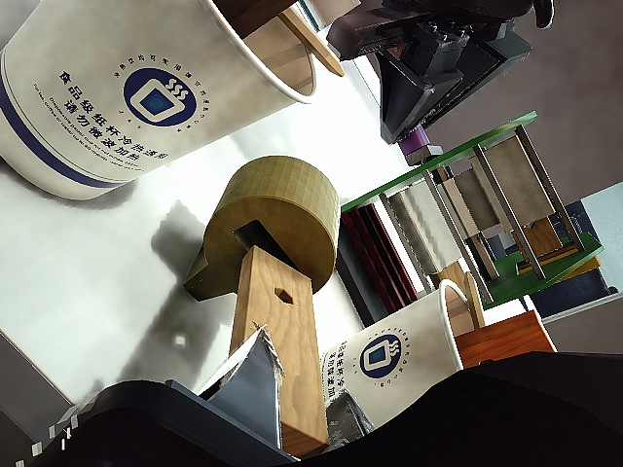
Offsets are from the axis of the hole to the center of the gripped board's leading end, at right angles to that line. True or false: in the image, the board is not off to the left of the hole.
True
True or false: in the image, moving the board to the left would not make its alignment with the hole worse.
True
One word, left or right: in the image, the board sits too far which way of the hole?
right
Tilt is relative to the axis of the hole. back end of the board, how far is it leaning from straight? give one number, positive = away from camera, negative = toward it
-12°
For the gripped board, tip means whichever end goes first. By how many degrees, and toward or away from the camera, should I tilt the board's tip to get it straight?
12 degrees, toward the camera.
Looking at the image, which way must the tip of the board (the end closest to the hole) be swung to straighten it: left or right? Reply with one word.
right
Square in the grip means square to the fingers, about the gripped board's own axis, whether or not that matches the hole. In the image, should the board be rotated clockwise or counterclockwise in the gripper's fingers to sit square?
clockwise
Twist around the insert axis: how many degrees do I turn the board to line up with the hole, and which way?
20°, clockwise
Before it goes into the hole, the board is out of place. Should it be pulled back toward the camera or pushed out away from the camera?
Pulled back
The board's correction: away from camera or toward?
Toward the camera.
